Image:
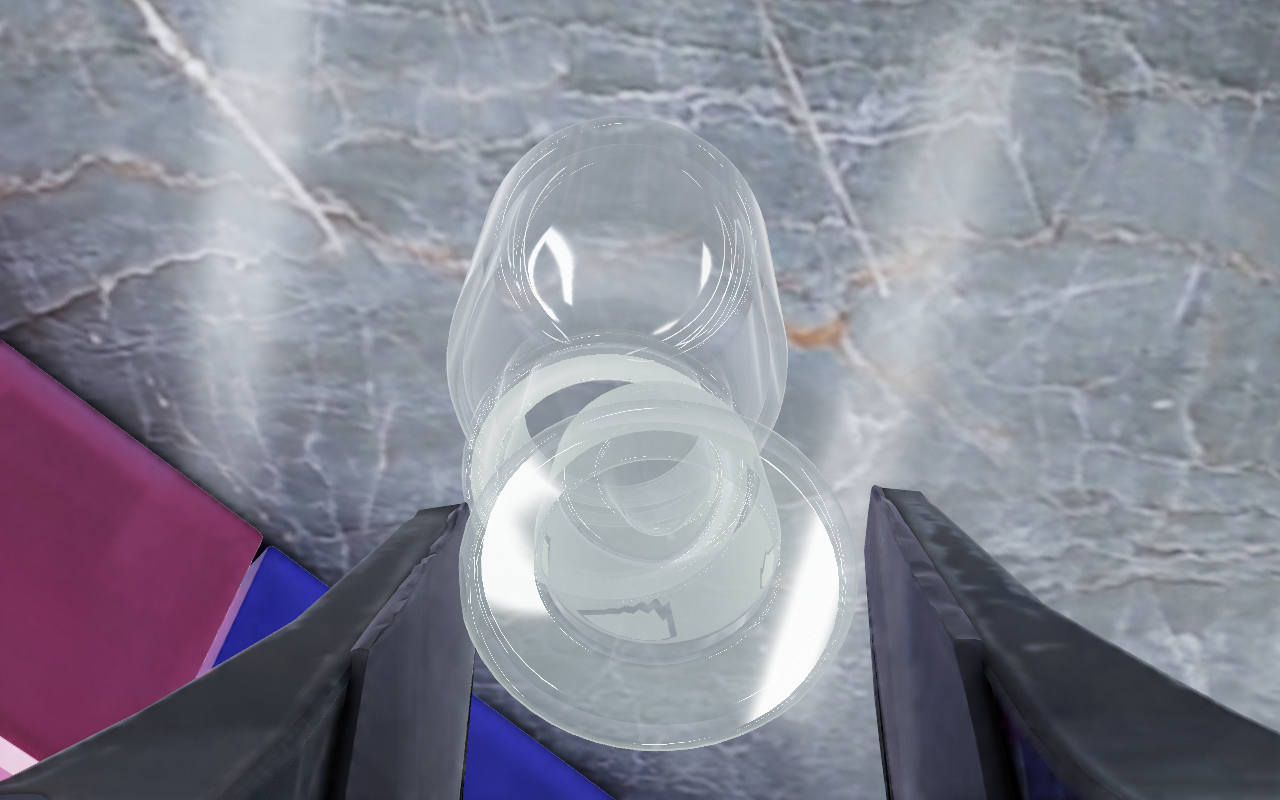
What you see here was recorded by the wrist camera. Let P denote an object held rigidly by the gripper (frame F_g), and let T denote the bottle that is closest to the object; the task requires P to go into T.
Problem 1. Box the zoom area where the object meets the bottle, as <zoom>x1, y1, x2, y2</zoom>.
<zoom>270, 120, 820, 670</zoom>
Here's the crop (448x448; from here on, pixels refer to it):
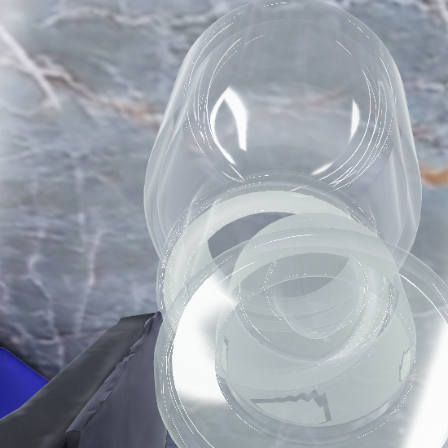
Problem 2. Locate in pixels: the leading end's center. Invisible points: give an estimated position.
(315, 288)
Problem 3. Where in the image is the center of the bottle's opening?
(276, 293)
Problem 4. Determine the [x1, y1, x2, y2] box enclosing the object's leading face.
[230, 211, 400, 361]
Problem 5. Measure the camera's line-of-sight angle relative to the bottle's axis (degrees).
28°
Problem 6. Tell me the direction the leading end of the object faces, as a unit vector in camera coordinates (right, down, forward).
[0.01, -0.43, 0.91]
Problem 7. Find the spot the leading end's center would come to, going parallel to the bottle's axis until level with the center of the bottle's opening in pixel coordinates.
(315, 260)
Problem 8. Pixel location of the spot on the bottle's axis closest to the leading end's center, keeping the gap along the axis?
(274, 322)
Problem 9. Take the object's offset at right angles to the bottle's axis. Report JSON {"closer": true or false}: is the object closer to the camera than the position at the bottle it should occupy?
{"closer": true}
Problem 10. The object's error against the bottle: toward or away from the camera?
Toward
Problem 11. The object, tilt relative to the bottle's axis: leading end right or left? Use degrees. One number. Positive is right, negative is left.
0
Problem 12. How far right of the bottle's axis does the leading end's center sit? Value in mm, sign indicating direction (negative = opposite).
+5.3
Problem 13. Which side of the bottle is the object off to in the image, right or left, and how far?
Right, 5.3 mm
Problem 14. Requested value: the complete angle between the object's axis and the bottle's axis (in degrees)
1°
